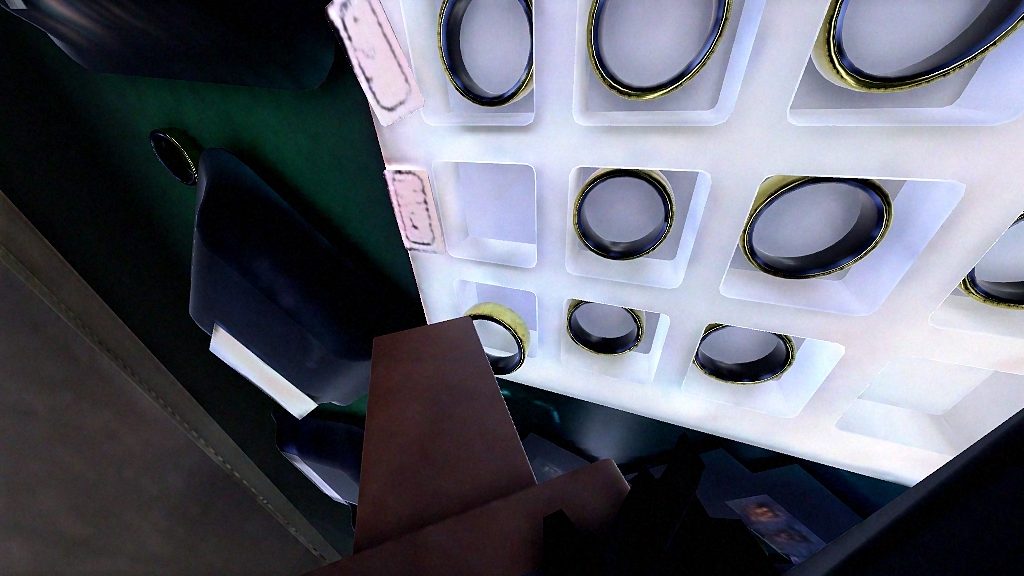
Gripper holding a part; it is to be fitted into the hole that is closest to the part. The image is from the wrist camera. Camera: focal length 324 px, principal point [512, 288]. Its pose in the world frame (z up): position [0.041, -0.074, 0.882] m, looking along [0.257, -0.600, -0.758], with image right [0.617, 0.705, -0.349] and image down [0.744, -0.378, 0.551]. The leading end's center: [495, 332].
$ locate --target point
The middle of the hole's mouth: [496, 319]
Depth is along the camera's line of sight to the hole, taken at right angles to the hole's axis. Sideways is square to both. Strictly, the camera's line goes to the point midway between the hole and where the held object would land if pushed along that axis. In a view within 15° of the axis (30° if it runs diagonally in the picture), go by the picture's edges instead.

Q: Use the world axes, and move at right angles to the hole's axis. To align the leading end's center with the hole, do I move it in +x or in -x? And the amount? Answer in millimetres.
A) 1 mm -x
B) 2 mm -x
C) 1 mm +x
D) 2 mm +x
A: B
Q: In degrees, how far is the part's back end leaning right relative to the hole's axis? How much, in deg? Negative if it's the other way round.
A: 0
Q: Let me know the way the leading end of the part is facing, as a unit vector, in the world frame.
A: [0.03, -0.09, -1.00]
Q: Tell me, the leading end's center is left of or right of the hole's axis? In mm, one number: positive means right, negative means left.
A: 2
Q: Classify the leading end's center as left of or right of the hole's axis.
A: right
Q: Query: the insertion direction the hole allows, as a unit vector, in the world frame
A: [0.00, 0.00, -1.00]
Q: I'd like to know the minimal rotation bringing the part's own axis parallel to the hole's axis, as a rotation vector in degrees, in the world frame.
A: [5, 2, 0]
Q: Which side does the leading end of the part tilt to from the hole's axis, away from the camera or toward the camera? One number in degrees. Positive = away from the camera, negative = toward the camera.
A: 6
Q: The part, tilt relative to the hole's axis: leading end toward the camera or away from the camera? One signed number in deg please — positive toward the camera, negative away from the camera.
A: -6
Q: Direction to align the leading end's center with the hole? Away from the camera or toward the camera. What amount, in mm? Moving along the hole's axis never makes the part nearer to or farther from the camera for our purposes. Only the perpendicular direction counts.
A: toward, 1 mm
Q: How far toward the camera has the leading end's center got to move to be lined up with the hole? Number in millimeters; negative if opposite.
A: 1
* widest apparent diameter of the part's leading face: 74 px
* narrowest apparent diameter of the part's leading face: 54 px
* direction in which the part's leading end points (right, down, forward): [0.30, -0.49, 0.82]
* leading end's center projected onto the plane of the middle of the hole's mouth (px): [500, 323]
